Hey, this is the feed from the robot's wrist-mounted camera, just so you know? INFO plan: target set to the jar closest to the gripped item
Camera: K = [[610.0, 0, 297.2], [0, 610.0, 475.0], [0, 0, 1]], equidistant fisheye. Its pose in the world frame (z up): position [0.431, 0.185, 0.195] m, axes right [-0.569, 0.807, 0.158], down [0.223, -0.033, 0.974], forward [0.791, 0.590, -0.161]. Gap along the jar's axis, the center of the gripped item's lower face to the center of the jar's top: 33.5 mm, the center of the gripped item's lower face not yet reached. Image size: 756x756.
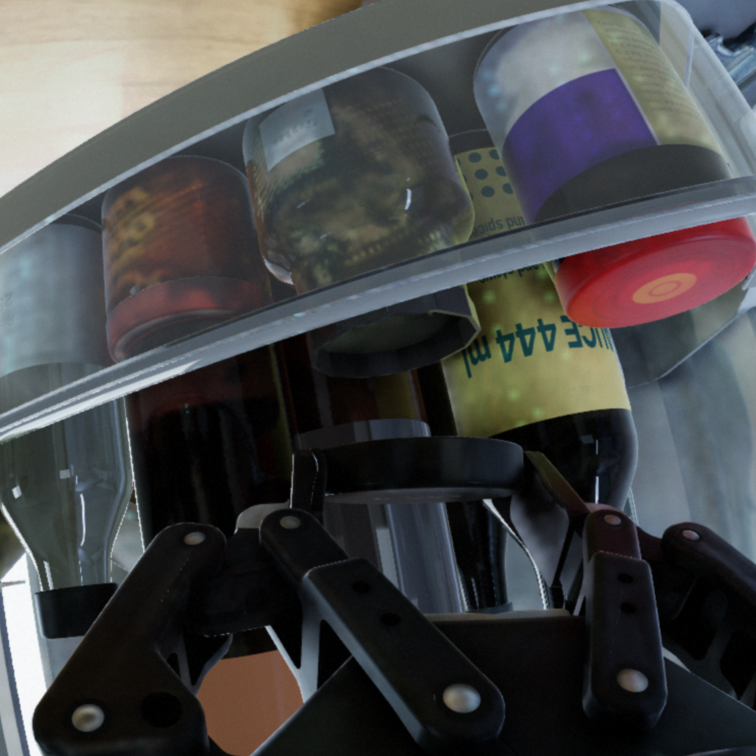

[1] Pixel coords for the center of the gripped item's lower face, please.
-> (417, 454)
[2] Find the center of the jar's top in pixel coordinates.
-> (396, 348)
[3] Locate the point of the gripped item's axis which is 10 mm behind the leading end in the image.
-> (418, 490)
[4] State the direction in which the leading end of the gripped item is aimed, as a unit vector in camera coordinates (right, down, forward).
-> [-0.01, -0.99, 0.11]
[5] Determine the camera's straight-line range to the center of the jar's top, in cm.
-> 18.5 cm
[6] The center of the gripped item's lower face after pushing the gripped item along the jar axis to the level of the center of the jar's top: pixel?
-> (394, 342)
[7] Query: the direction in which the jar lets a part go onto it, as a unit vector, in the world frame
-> [0.00, 0.00, -1.00]
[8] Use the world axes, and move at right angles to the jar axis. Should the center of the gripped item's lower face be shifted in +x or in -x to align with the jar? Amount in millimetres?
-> +x, 3 mm
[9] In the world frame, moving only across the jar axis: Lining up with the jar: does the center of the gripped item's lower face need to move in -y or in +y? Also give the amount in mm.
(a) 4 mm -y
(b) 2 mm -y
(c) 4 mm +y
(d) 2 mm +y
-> c
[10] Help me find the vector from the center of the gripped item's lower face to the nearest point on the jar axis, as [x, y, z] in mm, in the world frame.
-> [3.5, 4.1, 0.0]
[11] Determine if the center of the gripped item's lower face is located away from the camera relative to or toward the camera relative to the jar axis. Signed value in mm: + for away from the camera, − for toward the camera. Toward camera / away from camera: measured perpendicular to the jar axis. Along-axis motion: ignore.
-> -5
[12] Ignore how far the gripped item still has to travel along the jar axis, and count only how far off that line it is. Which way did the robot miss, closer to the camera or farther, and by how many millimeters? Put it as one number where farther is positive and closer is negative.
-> -5 mm
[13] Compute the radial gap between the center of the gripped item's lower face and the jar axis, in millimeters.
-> 5 mm
